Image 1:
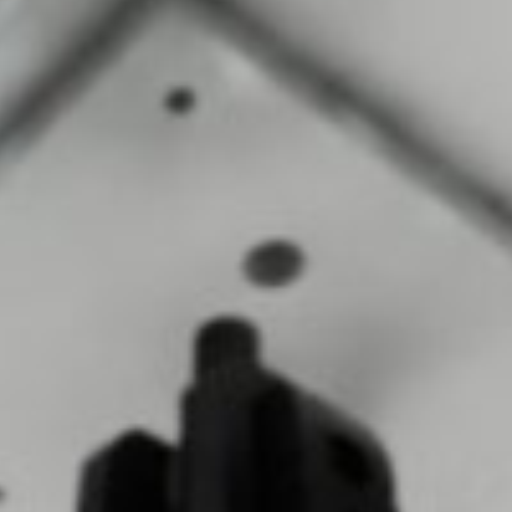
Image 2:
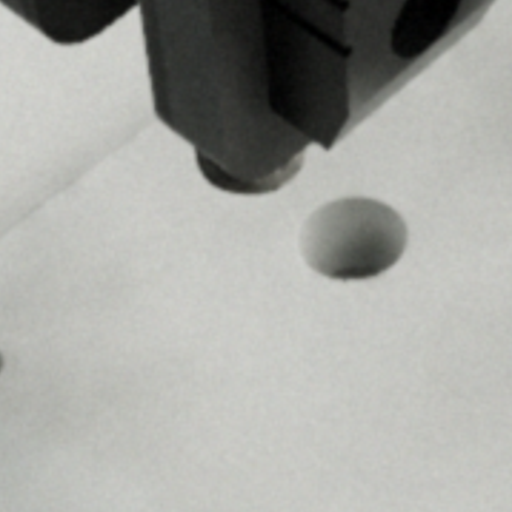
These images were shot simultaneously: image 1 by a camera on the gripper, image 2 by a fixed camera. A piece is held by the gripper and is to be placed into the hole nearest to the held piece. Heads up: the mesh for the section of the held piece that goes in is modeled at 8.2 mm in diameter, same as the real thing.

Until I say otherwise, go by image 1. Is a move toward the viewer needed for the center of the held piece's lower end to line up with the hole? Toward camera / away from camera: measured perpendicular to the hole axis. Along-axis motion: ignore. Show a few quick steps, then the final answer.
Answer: Image 1: leading end at [226, 336], hole at [273, 265]
Image 2: leading end at [251, 155], hole at [351, 236]
Let g be the gap along the axis, d the offset away from image 1's camera, and s the offset to the right in image 1
s ≈ -7.7 mm
In image 1 it looks 8.0 mm out along the axis: 0.69 g + 0.72 d + 0.02 s = 8.0
In image 2 it looks -6.8 mm across the axis (right is positive): 1.0 d - 0.02 s = -6.8
Solving: g = 19.1 mm, d = -7.0 mm
Final answer: No
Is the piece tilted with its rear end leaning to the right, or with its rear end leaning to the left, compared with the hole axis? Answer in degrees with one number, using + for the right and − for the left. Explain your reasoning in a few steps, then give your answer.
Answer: Leading end at [226, 336]
10 mm back along its center line: [226, 396]
If it were straight, that would be at [234, 394]
The difference has a component of 8.0 px to the left
At about 8.21 px/mm, that's 8.0 / 8.21 = 1.0 mm
Its rear end leans asin(1.0 / 10) = 6° that way, so its leading end points to the right
Final answer: -6
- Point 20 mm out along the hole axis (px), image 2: [333, 65]
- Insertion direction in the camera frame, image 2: [0.12, 0.75, 0.65]
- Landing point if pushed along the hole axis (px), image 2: [274, 317]
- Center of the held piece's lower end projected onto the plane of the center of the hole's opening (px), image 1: [214, 237]
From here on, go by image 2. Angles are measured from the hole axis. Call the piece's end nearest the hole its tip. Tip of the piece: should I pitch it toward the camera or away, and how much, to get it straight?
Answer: Toward, 6°
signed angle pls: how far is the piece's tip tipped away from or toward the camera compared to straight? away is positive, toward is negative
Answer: +6°
